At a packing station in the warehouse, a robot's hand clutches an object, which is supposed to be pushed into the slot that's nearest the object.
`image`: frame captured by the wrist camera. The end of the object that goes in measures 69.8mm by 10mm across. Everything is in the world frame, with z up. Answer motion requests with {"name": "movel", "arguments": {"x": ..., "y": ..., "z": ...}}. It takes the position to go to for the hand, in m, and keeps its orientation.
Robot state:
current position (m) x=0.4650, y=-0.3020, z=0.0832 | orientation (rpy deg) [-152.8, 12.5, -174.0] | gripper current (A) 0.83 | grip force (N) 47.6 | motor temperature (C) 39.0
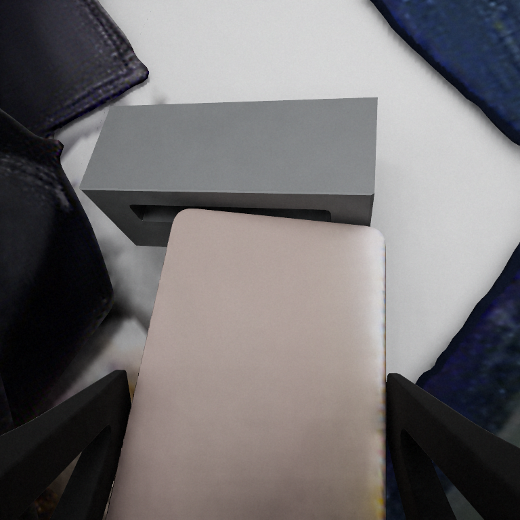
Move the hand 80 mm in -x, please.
{"name": "movel", "arguments": {"x": 0.3850, "y": -0.3020, "z": 0.0832}}
